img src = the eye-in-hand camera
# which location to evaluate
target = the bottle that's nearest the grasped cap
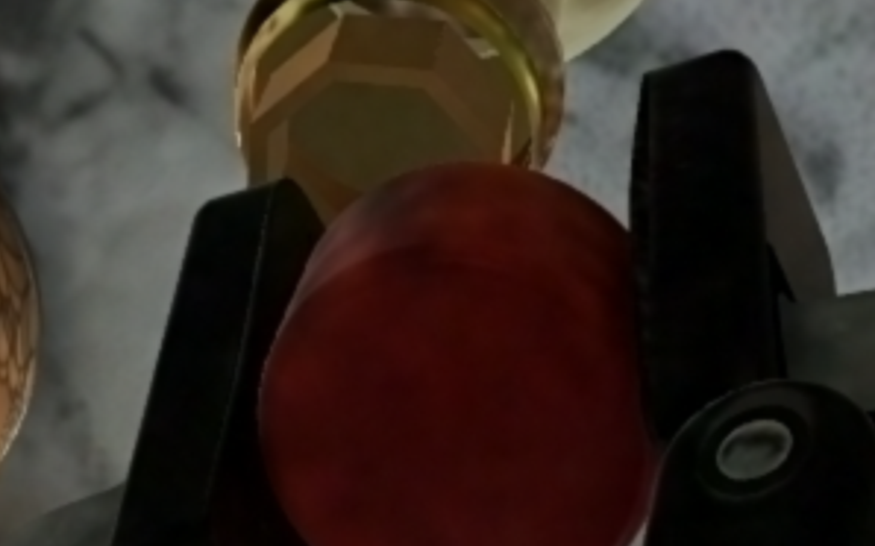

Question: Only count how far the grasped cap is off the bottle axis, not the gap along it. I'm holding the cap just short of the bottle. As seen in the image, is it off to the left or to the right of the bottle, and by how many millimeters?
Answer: To the right, 9.7 mm

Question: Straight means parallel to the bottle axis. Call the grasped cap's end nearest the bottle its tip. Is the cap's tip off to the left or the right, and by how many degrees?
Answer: The right, 1.9°
